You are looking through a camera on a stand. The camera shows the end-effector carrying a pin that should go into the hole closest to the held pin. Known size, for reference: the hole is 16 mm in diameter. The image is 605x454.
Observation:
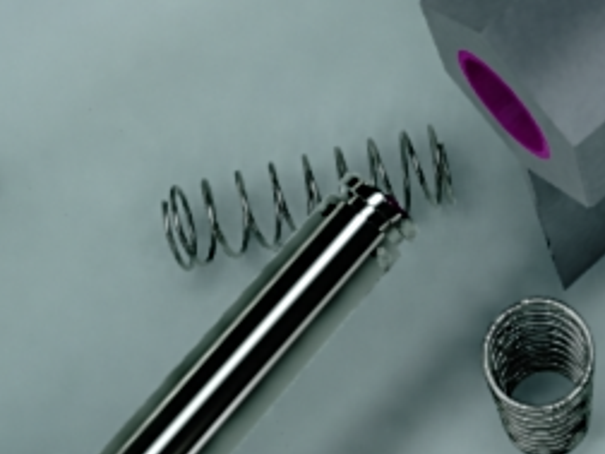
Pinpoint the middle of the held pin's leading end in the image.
(385, 200)

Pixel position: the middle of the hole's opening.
(503, 105)

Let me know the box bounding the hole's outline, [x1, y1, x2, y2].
[464, 58, 543, 151]

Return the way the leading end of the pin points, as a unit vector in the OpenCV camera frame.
[0.63, -0.72, 0.29]

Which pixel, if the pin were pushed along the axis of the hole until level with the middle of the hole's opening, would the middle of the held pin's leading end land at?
(506, 99)

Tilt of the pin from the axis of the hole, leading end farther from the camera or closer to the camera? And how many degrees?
farther, 1.3°

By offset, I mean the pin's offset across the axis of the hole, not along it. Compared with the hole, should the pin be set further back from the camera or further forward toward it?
Further back

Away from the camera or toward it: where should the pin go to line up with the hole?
Away from it

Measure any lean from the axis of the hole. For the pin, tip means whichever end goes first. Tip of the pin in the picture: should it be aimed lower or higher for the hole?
lower

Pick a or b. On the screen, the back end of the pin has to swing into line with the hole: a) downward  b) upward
b

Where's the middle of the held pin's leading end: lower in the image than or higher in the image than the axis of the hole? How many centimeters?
higher, 0.03 cm
